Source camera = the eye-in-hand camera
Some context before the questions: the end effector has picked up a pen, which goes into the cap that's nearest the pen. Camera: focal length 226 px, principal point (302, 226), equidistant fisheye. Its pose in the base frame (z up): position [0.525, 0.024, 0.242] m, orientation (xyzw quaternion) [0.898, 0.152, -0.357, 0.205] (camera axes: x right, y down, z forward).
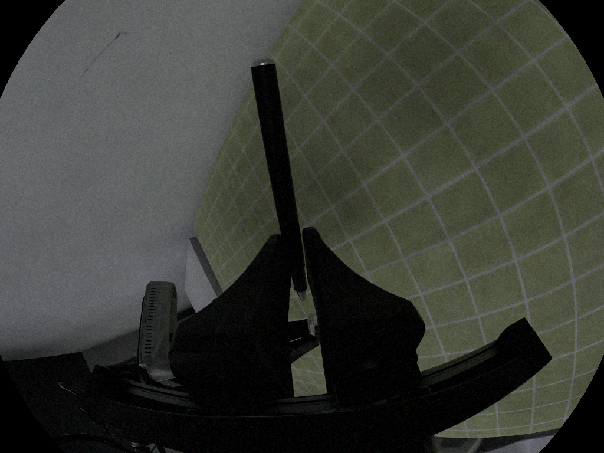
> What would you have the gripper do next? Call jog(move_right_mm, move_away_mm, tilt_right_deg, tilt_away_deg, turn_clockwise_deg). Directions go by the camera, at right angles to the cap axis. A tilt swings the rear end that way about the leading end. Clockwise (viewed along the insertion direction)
jog(5.4, 1.9, 0, 0, 0)

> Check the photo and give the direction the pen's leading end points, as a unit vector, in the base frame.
[0.00, -0.95, -0.31]

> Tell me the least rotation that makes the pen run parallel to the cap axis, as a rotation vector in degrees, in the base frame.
[-1, 0, 0]

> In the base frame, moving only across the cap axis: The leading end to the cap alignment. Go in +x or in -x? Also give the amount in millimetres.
+x, 1.9 mm

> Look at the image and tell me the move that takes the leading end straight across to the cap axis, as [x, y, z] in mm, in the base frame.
[1.9, 1.6, -5.2]

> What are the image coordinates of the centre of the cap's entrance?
(313, 319)

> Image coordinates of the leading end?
(302, 299)

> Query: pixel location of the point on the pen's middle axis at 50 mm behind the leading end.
(293, 248)

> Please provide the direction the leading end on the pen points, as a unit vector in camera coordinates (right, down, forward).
[0.10, 0.75, 0.66]

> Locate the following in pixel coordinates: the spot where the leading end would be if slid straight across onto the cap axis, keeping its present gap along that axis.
(310, 295)

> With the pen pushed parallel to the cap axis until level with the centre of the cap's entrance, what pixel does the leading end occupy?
(307, 322)

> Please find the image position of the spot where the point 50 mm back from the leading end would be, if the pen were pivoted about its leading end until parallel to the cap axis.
(294, 248)
